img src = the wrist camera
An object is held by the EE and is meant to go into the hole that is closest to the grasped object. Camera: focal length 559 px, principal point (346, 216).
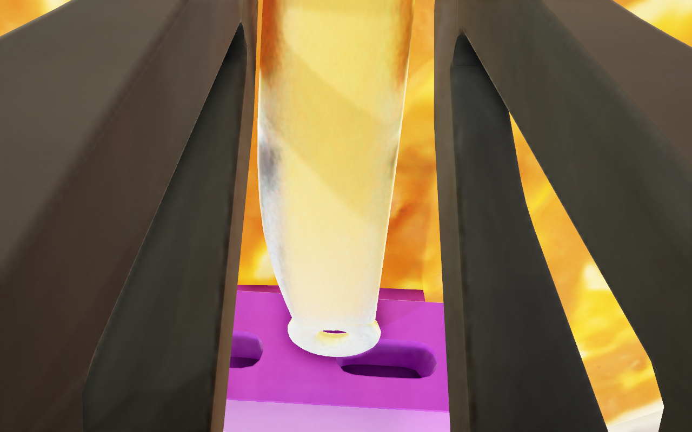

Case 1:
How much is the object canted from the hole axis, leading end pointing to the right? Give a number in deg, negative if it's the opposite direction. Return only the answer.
2
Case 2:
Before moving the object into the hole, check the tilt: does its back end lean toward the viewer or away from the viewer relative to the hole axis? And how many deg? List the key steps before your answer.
Leading end at (333, 351)
50 mm back along its center line: (335, 230)
If it were straight, that would be at (339, 265)
The difference has a component of 34.6 px away from the viewer
At about 4.95 px/mm, that's 34.6 / 4.95 = 7.0 mm
Its back end leans asin(7.0 / 50) = 8° that way, so its leading end points toward the viewer
Final answer: Away, 8 deg
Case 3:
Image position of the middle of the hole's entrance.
(386, 357)
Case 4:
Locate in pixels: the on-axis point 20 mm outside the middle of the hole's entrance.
(395, 331)
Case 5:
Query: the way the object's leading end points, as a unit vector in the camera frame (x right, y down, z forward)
[-0.02, 0.63, 0.77]
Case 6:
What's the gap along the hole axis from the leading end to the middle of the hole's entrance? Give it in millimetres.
3.2 mm
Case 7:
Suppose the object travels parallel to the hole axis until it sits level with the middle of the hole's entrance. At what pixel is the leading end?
(333, 355)
